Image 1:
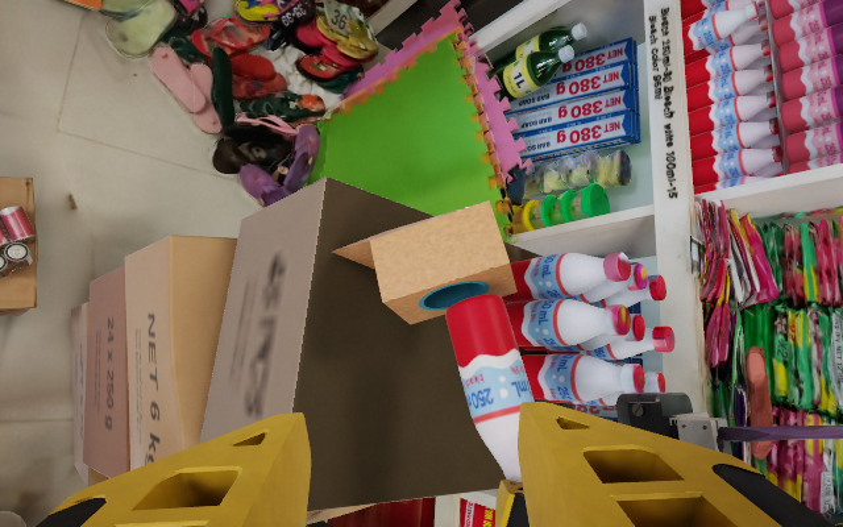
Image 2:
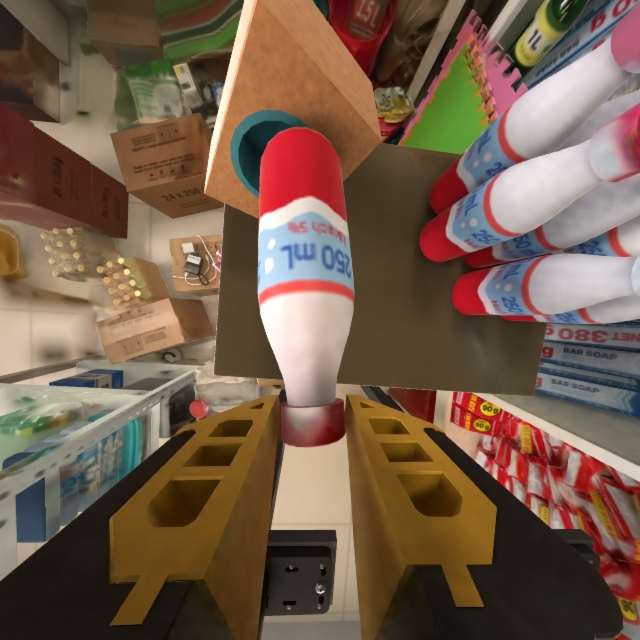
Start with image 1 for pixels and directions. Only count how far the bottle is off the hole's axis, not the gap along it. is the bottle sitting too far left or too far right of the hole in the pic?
too far right
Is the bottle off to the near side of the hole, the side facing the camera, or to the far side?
far
